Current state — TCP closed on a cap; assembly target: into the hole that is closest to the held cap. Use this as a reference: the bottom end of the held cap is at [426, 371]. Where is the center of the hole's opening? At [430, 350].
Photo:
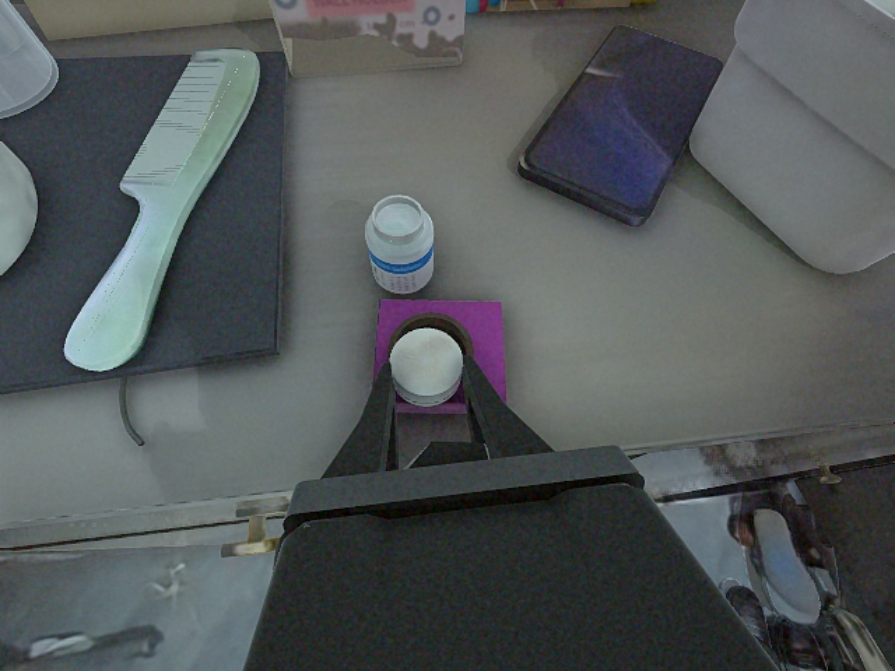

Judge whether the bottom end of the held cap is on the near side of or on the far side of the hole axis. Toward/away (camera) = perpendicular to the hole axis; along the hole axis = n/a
near side

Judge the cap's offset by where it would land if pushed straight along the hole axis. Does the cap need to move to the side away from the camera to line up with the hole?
Yes
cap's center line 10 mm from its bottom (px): [426, 362]
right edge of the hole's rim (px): [468, 349]
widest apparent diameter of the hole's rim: 75 px
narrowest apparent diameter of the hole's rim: 68 px
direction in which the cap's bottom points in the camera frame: [-0.06, 0.42, 0.91]
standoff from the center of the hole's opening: 5.2 mm
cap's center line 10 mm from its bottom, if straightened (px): [425, 362]
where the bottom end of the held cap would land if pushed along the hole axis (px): [426, 376]
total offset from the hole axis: 11.4 mm
